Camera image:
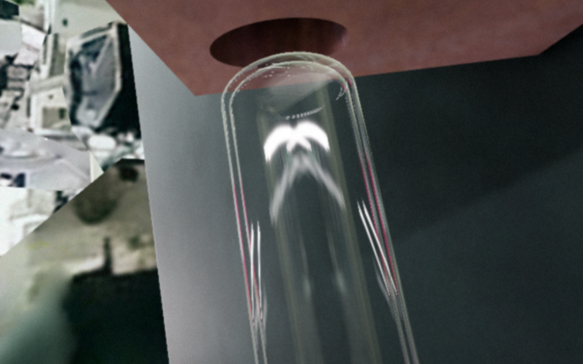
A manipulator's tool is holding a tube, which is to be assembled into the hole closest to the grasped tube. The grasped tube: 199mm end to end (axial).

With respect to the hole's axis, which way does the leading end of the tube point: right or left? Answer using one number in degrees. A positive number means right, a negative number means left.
-3
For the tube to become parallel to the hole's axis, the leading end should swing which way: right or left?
Right
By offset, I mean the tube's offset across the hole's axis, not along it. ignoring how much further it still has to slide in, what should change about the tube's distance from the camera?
make it closer
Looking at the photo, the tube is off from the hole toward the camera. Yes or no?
No
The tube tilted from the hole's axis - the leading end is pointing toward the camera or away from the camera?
Away
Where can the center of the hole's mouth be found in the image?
[280, 46]
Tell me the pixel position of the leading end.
[282, 61]
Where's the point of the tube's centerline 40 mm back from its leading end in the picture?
[333, 342]
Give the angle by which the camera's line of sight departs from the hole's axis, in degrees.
67 deg
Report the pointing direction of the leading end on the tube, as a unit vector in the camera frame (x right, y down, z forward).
[-0.18, -0.94, 0.28]
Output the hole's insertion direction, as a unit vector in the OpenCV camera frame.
[-0.13, -0.97, 0.21]
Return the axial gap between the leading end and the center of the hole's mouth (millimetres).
1.6 mm
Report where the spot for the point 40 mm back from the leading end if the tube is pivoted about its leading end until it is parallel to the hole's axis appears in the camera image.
[316, 339]
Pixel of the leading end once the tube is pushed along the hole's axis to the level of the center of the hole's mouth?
[281, 51]
